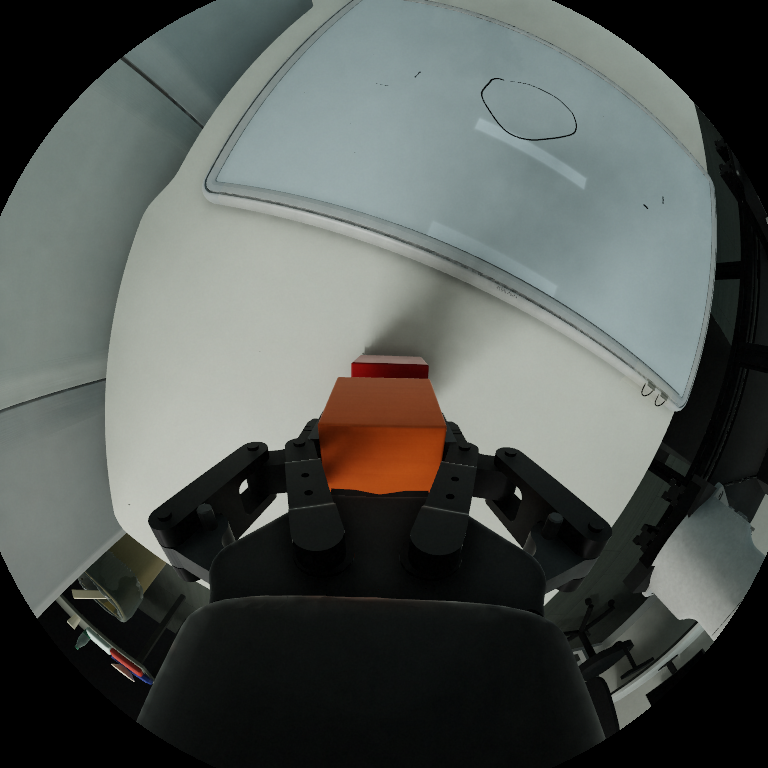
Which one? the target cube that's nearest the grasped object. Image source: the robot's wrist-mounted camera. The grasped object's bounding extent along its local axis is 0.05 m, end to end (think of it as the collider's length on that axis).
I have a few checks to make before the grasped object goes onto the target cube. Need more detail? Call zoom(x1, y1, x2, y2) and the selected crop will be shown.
zoom(300, 380, 470, 550)
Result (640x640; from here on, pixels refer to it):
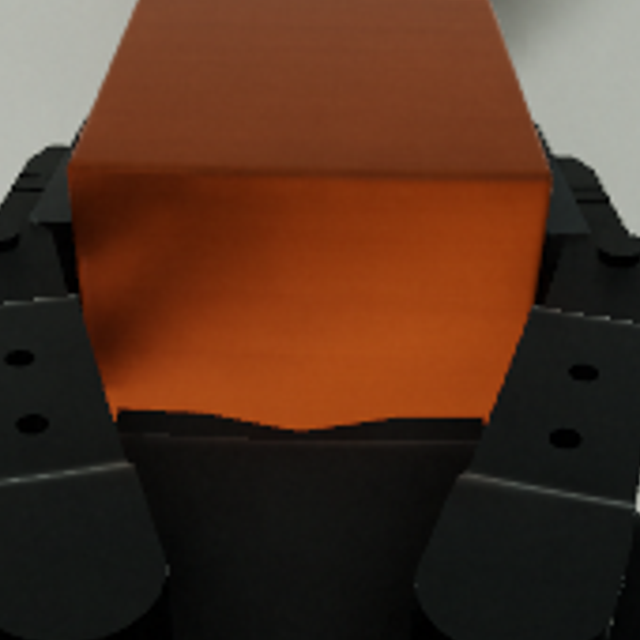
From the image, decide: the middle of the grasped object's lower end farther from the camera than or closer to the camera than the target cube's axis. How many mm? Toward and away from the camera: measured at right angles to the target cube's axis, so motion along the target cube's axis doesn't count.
3 mm farther
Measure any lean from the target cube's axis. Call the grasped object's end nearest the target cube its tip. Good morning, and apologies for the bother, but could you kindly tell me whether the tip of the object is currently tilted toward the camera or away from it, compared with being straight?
Toward
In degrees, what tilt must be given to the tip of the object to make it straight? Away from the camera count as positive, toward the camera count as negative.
+11°
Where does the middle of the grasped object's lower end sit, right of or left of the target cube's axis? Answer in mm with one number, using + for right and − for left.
-3
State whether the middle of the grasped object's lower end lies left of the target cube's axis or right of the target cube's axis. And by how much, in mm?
3 mm left
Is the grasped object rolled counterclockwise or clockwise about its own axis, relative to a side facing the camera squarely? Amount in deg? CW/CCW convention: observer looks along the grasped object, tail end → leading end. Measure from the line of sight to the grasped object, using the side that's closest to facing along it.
1° counterclockwise
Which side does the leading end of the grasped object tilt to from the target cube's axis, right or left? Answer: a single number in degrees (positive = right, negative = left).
-2
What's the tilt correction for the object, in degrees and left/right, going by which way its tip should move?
2° right
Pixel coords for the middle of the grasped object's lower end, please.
(312, 142)
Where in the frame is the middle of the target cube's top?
(334, 80)
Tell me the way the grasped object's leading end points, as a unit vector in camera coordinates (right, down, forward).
[0.01, -0.39, 0.92]
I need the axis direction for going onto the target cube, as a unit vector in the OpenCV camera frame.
[0.03, -0.20, 0.98]
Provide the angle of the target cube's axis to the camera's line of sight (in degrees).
15
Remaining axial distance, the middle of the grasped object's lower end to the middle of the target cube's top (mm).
Hard to tell from nearly end-on: probably 17 to 37 mm. A look from the side would settle it.
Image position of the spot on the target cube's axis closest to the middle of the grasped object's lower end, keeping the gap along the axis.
(331, 124)
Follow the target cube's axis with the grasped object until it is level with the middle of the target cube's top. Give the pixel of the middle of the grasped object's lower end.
(317, 96)
